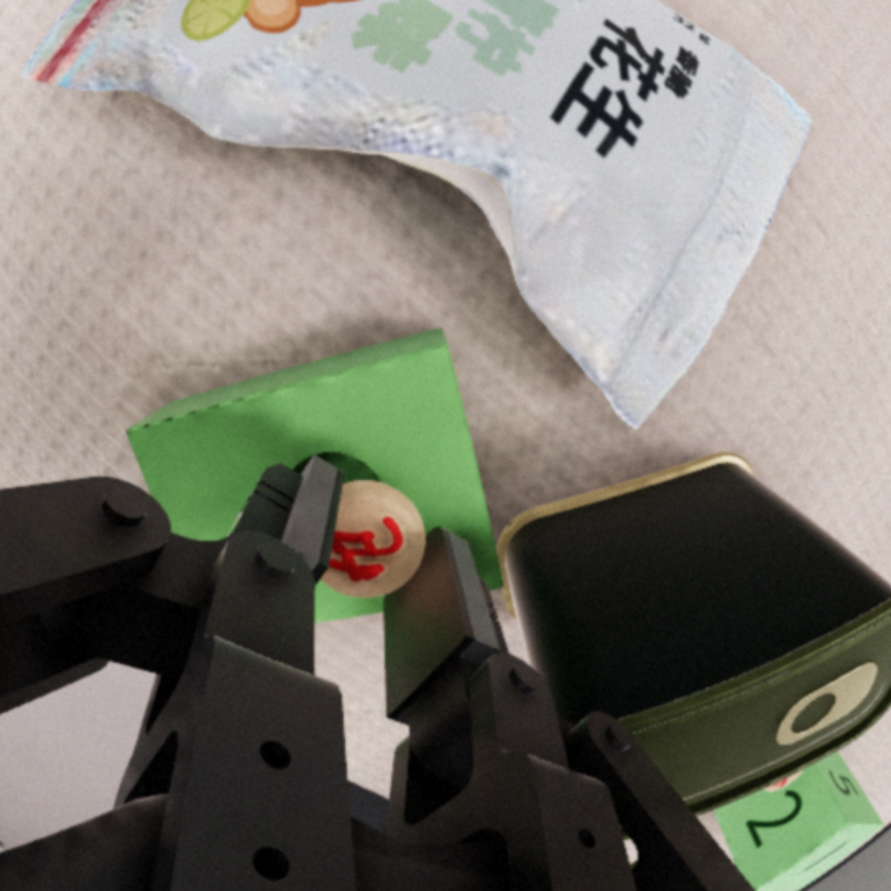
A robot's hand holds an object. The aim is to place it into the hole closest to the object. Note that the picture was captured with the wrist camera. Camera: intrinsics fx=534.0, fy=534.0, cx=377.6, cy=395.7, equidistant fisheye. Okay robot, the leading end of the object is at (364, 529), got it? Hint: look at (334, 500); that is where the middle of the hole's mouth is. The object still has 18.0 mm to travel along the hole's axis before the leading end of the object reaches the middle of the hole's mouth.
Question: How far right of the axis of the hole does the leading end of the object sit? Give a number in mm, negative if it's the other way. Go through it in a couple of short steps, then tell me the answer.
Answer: Leading end at (364, 529), hole at (334, 500)
Gap along the axis ≈ 18.0 mm
Pushed straight in, it lands at (371, 494)
Its miss has a component of 34.0 px right
Scale that way ≈ 4.06 px/mm
Offset = 34.0 / 4.06 = 8.4 mm
Answer: 8.4
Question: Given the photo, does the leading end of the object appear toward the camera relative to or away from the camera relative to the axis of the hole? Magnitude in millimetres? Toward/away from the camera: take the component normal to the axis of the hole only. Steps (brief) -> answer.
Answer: Leading end at (364, 529), hole at (334, 500)
Gap along the axis ≈ 18.0 mm
Pushed straight in, it lands at (371, 494)
Its miss has a component of 15.8 px toward the camera
Scale that way ≈ 3.62 px/mm
Offset = 15.8 / 3.62 = 4.4 mm
Answer: toward, 4.4 mm
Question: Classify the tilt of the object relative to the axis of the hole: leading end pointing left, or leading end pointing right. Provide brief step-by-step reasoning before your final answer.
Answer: Leading end at (364, 529)
10 mm back along its center line: (365, 551)
If it were straight, that would be at (359, 553)
The difference has a component of 4.6 px right
At about 5.07 px/mm, that's 4.6 / 5.07 = 0.9 mm
Its tail end leans asin(0.9 / 10) = 5° that way, so its leading end points left
Answer: left
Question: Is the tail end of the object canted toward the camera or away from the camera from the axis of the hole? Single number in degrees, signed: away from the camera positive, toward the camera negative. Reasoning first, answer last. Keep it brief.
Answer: If it were straight, the object would be seen about 29° from end-on
It's seen about 26° from end-on
Its tail end leans 29 - 26 = 3° toward the camera, so its leading end points away from the camera
Answer: -3
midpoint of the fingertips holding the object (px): (365, 550)
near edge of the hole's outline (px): (346, 454)
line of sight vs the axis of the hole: 27°
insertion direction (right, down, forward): [0.07, -0.25, 0.97]
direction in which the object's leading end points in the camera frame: [-0.03, -0.20, 0.98]
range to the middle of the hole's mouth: 13.3 cm
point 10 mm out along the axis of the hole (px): (328, 518)
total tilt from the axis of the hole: 7°
